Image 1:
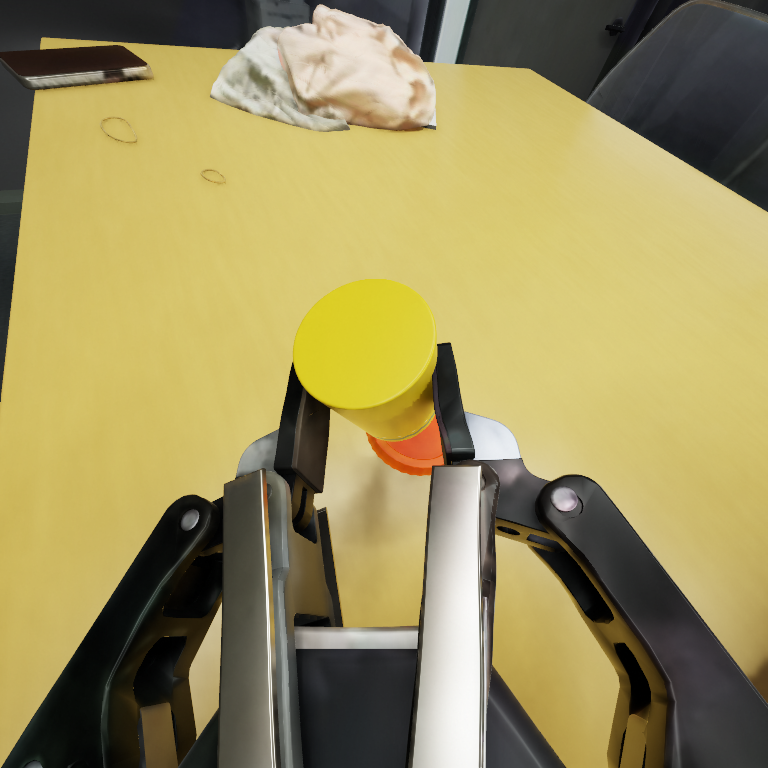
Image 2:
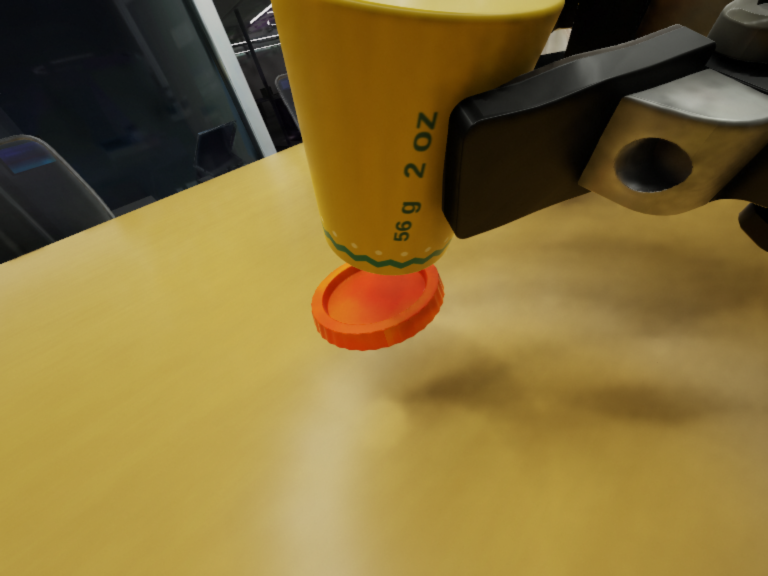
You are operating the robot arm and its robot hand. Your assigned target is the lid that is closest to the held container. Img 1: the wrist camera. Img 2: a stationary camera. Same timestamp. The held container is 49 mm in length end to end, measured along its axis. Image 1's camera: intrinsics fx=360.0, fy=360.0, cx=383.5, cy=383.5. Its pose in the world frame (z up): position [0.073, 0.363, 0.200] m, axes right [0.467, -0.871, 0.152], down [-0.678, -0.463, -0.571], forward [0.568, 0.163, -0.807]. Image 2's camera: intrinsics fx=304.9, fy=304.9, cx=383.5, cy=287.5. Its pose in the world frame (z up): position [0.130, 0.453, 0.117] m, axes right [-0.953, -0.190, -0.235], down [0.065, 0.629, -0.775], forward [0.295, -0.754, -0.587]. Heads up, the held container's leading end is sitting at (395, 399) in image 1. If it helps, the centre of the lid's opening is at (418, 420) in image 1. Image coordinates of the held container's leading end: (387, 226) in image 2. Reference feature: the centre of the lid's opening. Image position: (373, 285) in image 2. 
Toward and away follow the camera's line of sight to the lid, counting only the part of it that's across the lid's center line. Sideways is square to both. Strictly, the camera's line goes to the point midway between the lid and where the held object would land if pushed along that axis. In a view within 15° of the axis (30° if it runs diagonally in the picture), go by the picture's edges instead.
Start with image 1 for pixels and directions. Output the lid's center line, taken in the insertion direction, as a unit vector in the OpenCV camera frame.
[-0.15, 0.57, 0.81]

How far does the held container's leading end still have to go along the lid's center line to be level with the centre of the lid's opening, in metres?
0.0281 m

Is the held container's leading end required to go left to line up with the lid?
No

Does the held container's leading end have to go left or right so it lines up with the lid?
Right

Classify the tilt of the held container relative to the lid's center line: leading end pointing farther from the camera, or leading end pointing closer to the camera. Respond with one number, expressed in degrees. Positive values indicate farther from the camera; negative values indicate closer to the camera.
19

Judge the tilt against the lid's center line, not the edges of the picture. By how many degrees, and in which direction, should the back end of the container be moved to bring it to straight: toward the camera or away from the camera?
19°, away from the camera

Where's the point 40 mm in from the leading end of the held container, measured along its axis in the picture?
(369, 353)

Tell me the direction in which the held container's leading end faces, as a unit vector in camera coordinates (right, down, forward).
[0.23, 0.39, 0.89]

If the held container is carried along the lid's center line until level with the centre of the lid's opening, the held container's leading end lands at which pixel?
(384, 432)

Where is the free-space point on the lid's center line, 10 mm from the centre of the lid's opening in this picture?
(423, 410)

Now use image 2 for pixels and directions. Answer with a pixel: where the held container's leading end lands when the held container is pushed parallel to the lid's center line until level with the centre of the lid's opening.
(407, 303)

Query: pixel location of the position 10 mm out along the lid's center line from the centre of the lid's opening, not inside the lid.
(366, 263)

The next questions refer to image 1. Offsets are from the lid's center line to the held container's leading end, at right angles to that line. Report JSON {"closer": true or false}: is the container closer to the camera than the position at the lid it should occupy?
{"closer": true}

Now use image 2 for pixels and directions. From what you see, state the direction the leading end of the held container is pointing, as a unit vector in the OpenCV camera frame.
[-0.07, 0.58, 0.81]

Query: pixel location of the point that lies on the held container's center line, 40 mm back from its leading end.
(407, 47)
